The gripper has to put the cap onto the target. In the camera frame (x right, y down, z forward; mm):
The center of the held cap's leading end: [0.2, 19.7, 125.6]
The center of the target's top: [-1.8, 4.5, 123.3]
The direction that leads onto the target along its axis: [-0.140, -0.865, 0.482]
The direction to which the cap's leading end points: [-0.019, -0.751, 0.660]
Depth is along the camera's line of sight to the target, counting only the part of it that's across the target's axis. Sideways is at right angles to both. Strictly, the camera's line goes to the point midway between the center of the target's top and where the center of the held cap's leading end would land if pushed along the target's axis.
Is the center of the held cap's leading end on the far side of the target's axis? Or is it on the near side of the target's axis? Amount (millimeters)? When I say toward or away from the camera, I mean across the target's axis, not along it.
9.4 mm to the far side

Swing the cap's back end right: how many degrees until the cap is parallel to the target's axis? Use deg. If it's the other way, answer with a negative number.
6

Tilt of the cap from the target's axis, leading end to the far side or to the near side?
far side
